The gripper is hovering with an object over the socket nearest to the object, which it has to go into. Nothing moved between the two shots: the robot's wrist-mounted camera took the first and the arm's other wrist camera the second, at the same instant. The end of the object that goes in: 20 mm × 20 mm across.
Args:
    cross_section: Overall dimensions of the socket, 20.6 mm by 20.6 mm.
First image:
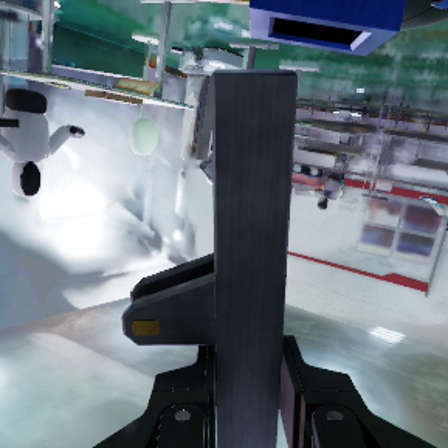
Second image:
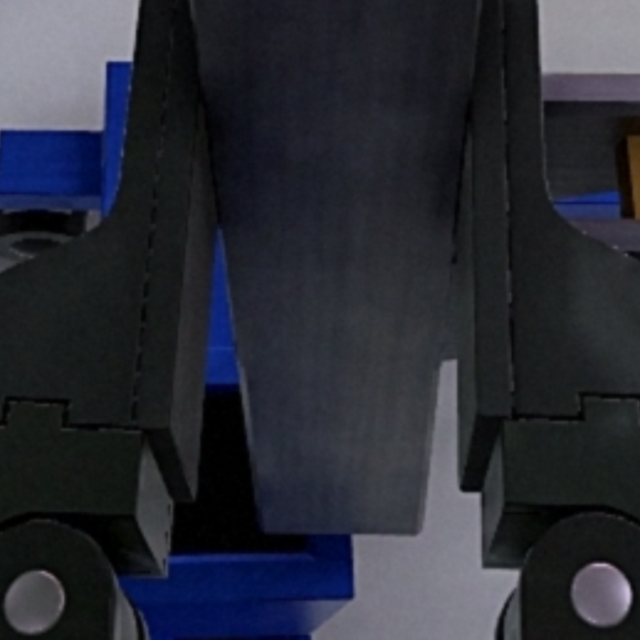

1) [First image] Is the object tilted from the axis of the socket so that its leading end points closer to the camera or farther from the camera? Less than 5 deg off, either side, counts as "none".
closer

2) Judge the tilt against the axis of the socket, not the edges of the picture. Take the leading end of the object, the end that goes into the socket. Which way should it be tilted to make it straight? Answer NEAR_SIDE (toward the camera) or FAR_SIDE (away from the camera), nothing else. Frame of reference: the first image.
FAR_SIDE
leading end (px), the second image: (341, 455)
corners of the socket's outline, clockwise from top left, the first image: (272, 17), (368, 32), (350, 49), (269, 36)
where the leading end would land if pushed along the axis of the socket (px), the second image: (330, 471)
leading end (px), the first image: (252, 70)
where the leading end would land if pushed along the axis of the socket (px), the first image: (259, 25)
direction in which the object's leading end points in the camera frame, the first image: [0.00, -0.89, -0.46]
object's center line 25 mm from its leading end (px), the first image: (250, 172)
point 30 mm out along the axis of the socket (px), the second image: (251, 417)

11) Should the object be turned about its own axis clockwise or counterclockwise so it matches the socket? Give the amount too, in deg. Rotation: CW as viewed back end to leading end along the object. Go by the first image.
4.1 deg counterclockwise
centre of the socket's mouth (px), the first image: (315, 34)
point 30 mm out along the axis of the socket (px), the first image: (290, 162)
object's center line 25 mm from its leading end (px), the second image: (341, 375)
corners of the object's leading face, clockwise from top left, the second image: (265, 378), (420, 381), (422, 538), (258, 534)
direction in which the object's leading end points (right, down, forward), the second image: [0.01, 0.62, 0.79]

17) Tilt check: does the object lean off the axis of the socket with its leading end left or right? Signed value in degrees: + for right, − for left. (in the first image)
-8.2
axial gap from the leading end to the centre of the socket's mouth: 9.9 mm
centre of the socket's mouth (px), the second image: (227, 470)
